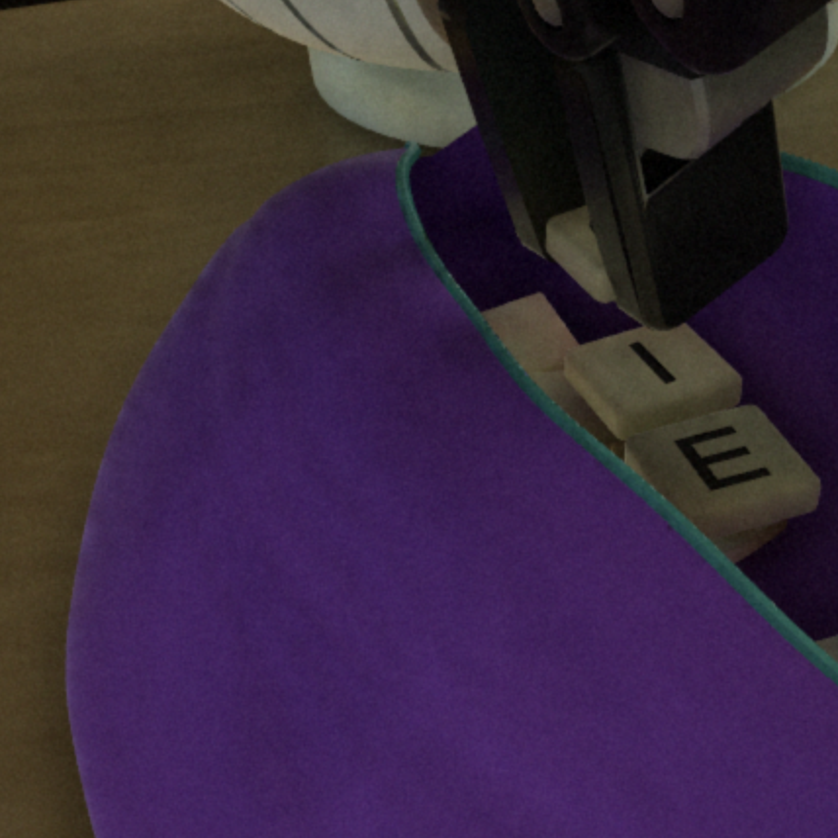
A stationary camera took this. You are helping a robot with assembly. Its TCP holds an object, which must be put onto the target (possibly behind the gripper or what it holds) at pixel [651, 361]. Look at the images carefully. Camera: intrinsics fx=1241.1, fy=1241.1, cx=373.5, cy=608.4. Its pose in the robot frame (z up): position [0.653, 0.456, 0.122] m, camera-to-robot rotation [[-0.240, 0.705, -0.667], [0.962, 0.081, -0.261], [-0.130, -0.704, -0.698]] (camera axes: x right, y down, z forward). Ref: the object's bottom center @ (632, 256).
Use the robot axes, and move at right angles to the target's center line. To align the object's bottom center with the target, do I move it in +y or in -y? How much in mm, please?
2 mm +y

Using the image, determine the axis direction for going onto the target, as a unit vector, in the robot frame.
[0.00, 0.00, -1.00]

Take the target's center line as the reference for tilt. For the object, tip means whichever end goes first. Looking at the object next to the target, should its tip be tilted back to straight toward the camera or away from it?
Its tip should be tilted back away from the camera.

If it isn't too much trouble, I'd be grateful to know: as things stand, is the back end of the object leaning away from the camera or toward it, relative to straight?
Away

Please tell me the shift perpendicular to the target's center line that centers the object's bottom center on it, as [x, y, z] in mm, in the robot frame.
[-5.0, 2.4, 0.0]

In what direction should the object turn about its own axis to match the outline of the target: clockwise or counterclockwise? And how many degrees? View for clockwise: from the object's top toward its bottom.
0°

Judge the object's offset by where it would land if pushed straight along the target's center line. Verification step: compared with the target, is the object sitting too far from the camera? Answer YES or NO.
NO

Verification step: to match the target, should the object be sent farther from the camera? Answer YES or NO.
YES

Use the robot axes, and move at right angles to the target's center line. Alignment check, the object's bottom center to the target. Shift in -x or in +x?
-x

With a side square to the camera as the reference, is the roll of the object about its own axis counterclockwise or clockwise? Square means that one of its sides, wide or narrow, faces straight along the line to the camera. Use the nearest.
Counterclockwise

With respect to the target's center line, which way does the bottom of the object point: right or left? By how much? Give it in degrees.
3° left

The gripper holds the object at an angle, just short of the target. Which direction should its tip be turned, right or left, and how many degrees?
Right, 3 degrees

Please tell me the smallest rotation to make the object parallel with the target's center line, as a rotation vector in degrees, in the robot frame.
[3, 2, 0]

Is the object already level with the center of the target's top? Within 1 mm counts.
No

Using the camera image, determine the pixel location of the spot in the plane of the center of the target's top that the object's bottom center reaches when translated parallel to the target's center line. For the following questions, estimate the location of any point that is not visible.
(630, 381)
